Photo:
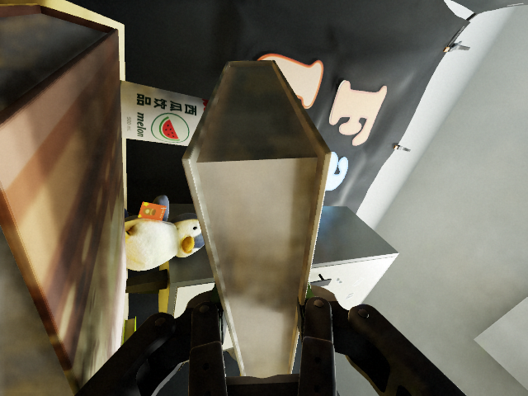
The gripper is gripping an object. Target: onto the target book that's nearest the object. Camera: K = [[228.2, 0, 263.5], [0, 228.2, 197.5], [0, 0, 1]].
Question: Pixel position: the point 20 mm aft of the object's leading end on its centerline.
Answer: [259, 232]

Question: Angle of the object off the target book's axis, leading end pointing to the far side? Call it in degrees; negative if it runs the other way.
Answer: 26.0

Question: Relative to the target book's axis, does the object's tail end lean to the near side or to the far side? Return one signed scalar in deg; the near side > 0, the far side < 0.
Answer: 26.0

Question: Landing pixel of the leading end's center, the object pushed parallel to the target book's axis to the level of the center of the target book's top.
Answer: [113, 240]

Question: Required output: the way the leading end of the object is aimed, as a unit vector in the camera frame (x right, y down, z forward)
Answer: [-1.00, 0.05, -0.03]

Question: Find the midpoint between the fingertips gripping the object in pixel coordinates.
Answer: [261, 269]

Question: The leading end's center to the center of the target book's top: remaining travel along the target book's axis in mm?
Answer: 90 mm

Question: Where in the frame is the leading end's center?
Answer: [236, 234]

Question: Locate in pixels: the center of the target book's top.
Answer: [113, 265]

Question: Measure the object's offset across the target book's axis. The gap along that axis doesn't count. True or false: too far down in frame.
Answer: False

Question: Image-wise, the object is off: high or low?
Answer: High

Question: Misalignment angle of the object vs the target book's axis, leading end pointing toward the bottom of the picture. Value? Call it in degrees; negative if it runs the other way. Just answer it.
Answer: -0.8

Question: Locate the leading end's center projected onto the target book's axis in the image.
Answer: [233, 254]

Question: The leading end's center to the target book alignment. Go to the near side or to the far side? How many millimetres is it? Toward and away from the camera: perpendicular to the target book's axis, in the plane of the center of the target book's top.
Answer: Can't tell exactly from this view: probably between 9 mm to the near side and 14 mm to the far side. I'd look again from closer, or from another side.
